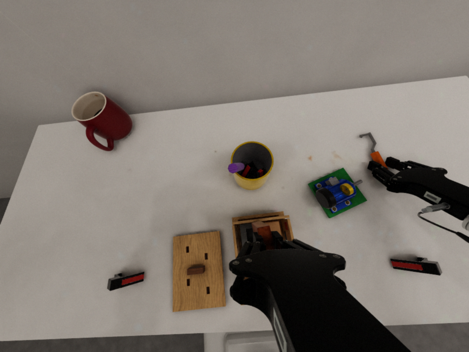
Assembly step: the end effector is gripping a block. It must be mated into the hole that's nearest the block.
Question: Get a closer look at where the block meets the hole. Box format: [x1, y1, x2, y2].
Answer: [220, 180, 320, 280]
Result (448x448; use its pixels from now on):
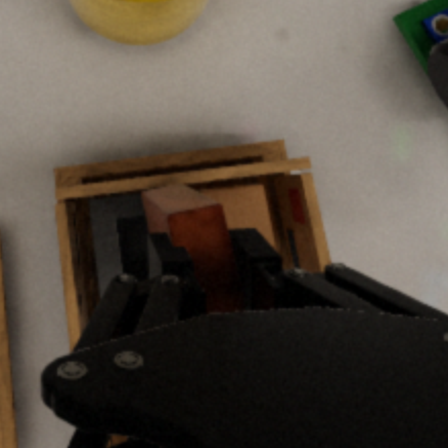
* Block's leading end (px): [170, 229]
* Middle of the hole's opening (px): [143, 260]
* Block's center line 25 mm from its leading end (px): [183, 242]
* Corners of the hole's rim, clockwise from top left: [114, 218], [159, 213], [173, 304], [126, 309]
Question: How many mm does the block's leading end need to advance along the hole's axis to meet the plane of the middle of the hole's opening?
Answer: Unclear when looking along the axis: roughly 0 to 12 mm. A look from the side would settle it.
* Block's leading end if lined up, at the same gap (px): [144, 263]
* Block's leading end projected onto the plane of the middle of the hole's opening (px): [169, 228]
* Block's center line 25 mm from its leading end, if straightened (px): [176, 234]
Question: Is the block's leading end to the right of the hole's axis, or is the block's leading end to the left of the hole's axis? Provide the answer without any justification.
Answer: Right
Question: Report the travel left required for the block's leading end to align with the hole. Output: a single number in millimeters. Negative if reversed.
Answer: +9.4
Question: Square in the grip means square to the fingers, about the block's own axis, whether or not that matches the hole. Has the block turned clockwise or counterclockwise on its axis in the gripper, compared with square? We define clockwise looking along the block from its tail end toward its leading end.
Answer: Counterclockwise
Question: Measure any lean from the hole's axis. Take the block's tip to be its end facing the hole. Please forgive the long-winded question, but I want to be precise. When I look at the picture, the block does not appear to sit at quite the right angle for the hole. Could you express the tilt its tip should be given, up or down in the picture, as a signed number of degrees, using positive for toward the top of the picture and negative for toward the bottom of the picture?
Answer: -6°
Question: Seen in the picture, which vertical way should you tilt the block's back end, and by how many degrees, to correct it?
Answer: Up, 6°
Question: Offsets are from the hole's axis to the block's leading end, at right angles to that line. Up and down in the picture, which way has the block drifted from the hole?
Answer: Up
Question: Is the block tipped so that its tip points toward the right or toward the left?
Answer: Its tip points toward the left.
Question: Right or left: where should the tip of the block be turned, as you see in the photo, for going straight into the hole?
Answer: right
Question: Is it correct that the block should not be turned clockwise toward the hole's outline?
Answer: No
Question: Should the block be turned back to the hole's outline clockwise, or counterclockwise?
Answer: clockwise
